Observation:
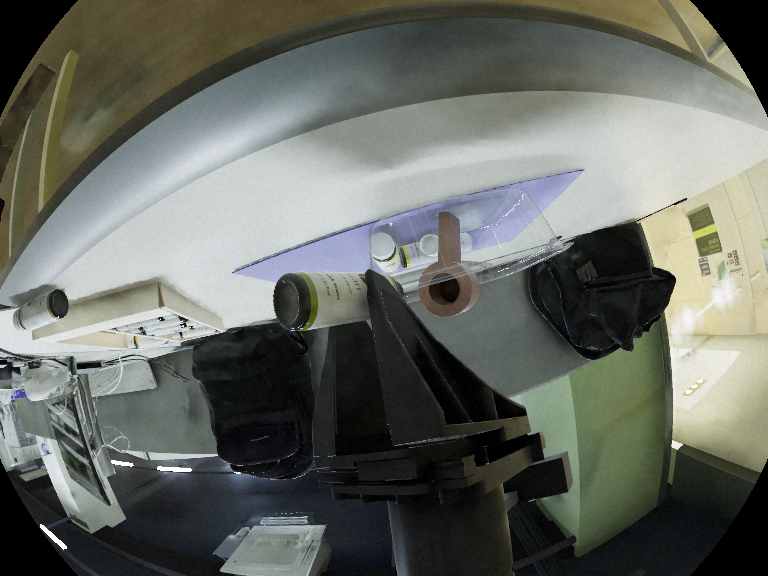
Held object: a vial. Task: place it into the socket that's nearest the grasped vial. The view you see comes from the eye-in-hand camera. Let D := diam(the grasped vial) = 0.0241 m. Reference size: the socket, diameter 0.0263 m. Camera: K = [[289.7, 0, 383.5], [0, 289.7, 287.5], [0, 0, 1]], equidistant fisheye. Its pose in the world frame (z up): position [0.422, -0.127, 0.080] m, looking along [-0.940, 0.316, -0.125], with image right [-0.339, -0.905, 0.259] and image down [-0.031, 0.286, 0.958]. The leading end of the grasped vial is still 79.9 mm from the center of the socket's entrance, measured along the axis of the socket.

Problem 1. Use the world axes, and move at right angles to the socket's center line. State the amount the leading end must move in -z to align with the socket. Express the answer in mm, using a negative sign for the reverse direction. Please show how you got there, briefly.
Move down in the image ≈ -0.4 mm, along [-0.04, 0.20, 0.98]
Move away from the camera ≈ -4.5 mm, along [-0.18, 0.96, -0.21]
z: -0.4 × 0.98 + -4.5 × -0.21 = 0.6 mm
Answer: -0.6
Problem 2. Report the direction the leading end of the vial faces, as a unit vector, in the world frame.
[-0.95, -0.31, 0.03]
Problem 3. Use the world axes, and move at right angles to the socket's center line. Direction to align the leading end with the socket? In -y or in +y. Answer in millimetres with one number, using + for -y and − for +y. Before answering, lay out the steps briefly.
Move down in the image ≈ -0.4 mm, along [-0.04, 0.20, 0.98]
Move away from the camera ≈ -4.5 mm, along [-0.18, 0.96, -0.21]
y: -0.4 × 0.2 + -4.5 × 0.96 = -4.4 mm
Answer: 4.4
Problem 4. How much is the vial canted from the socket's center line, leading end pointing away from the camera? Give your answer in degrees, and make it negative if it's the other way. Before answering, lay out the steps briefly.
If it were straight, the vial would be seen about 29° from end-on
It's seen about 36° from end-on
Its tail end leans 36 - 29 = 7° away from the camera, so its leading end points toward the camera
Answer: -7
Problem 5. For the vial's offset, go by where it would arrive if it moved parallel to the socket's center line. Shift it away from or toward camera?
Toward
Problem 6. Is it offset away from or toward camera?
Away
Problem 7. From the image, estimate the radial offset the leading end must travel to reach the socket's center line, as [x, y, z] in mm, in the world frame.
[0.8, -4.4, 0.5]
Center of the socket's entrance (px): (443, 289)
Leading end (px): (392, 294)
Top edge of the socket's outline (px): (442, 272)
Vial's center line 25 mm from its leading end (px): (362, 296)
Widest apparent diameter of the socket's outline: 32 px
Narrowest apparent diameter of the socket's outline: 31 px
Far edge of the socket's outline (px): (428, 290)
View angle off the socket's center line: 18 deg
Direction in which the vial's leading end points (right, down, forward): [0.61, -0.03, 0.79]
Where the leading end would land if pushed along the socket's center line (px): (438, 290)
